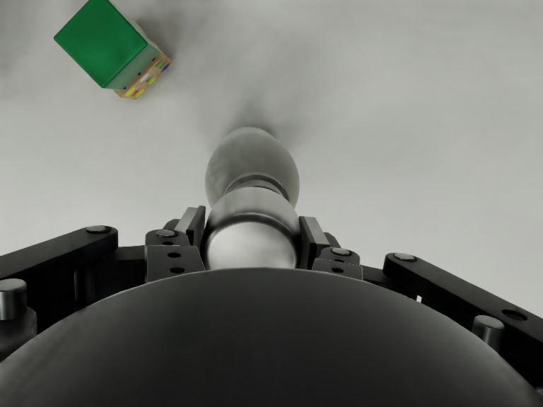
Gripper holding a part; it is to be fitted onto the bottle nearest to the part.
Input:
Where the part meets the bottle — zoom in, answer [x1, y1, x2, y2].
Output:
[170, 170, 340, 340]
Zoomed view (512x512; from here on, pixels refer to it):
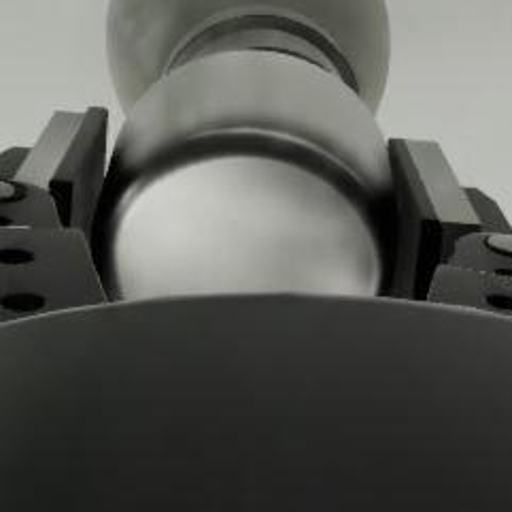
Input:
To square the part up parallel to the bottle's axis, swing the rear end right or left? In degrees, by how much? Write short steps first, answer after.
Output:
Leading end at (251, 175)
20 mm back along its center line: (247, 246)
If it were straight, that would be at (254, 220)
The difference has a component of 7.4 px left
At about 7.91 px/mm, that's 7.4 / 7.91 = 0.9 mm
Its rear end leans asin(0.9 / 20) = 3° that way, so its leading end points right
Answer: 3 deg right
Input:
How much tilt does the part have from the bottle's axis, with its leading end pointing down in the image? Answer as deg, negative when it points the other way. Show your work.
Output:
Leading end at (251, 175)
20 mm back along its center line: (247, 246)
If it were straight, that would be at (254, 220)
The difference has a component of 27.2 px down in the image
At about 7.55 px/mm, that's 27.2 / 7.55 = 3.6 mm
Its rear end leans asin(3.6 / 20) = 10° that way, so its leading end points up in the image
Answer: -10
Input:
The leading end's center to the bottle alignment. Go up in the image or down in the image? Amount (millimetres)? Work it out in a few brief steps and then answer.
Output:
Leading end at (251, 175), bottle at (263, 144)
Gap along the axis ≈ 25.5 mm
Pushed straight on, it lands at (248, 131)
Its miss has a component of 13.2 px up in the image
Scale that way ≈ 6.01 px/mm
Offset = 13.2 / 6.01 = 2.2 mm
Answer: 2.2 mm down
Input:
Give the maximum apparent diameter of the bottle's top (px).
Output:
198
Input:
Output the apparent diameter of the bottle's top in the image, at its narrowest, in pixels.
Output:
189
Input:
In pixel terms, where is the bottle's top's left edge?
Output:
(162, 146)
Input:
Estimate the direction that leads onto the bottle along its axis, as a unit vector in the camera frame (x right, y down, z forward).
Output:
[-0.06, -0.22, 0.97]
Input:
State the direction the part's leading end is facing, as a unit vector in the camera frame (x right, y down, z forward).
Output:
[-0.02, -0.39, 0.92]
